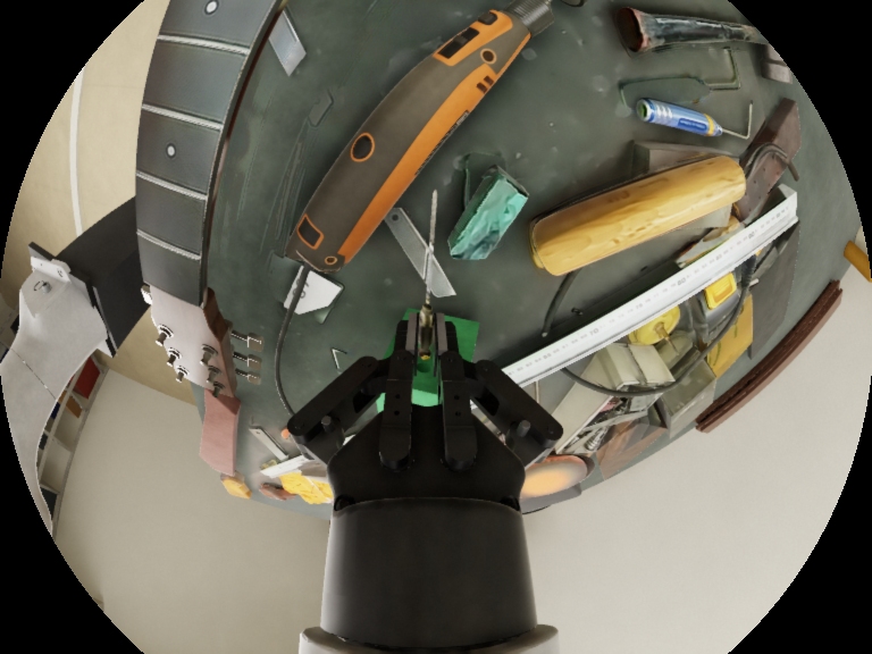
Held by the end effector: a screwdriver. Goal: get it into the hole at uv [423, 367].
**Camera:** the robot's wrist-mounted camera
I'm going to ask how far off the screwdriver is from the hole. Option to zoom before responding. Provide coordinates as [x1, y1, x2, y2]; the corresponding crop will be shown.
[350, 290, 470, 410]
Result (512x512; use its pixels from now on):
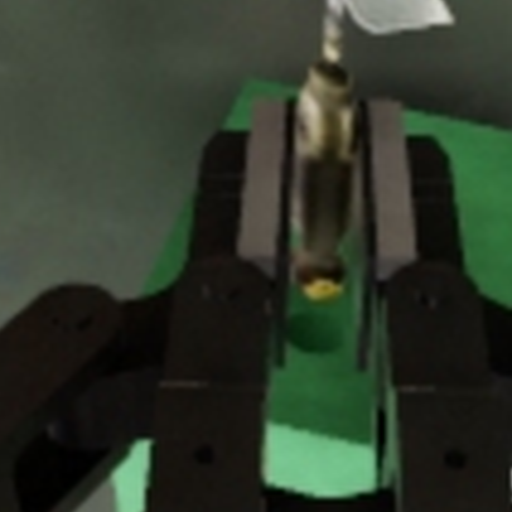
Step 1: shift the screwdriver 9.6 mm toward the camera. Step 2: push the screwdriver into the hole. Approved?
Not yet. Swing the screwdriver's tail end 5° away from the camera, pivoting on its leading end. Then make that move, and push it straight in.
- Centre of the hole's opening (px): (314, 332)
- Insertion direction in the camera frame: [-0.06, 0.73, 0.68]
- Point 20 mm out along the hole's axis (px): (318, 250)
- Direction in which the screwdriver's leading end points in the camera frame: [-0.06, 0.67, 0.74]
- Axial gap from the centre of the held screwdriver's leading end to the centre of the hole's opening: 1.0 mm
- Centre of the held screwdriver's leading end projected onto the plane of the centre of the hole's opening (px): (317, 289)
